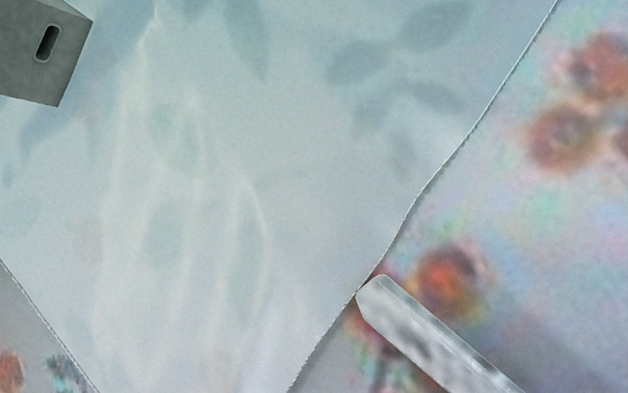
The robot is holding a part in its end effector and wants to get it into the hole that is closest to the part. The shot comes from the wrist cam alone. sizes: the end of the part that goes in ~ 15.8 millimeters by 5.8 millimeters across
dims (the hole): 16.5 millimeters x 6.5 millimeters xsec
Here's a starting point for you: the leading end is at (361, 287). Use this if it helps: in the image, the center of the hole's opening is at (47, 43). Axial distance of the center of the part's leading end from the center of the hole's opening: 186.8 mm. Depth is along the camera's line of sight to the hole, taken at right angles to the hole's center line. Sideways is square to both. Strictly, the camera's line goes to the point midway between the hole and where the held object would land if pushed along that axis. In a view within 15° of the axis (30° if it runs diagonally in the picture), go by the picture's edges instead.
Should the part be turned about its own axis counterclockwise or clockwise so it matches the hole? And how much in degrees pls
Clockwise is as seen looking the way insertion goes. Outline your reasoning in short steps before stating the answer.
Across its leading end, its midline runs from (355, 296) to (366, 277)
Matched to the hole, that would run from (354, 297) to (368, 276)
So it's rolled about 16° counterclockwise
Answer: Clockwise, 16 degrees

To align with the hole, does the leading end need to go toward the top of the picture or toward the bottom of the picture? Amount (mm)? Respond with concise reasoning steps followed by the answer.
Leading end at (361, 287), hole at (47, 43)
Gap along the axis ≈ 186.8 mm
Pushed straight in, it lands at (47, 37)
Its miss has a component of 4.3 px toward the top of the picture
Scale that way ≈ 2.26 px/mm
Offset = 4.3 / 2.26 = 1.9 mm
Answer: Down, 1.9 mm

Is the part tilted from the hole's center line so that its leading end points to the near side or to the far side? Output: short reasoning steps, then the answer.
If it were straight, the part would be seen about 70° from end-on
It's seen about 75° from end-on
Its rear end leans 75 - 70 = 5° to the far side, so its leading end points to the near side
Answer: Near side

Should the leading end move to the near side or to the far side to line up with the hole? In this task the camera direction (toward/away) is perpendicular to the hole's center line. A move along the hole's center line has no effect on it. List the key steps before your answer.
Leading end at (361, 287), hole at (47, 43)
Gap along the axis ≈ 186.8 mm
Pushed straight in, it lands at (47, 37)
Its miss has a component of 3.8 px to the near side
Scale that way ≈ 1.99 px/mm
Offset = 3.8 / 1.99 = 1.9 mm
Answer: Far side

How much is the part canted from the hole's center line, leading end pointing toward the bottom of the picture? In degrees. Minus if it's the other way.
-1

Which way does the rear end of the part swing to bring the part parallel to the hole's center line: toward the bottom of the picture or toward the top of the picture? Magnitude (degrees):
Up, 1 degree
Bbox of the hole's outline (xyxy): [35, 25, 59, 60]
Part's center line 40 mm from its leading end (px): (466, 376)
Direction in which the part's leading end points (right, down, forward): [-0.72, -0.57, 0.39]
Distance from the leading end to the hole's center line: 2.7 mm
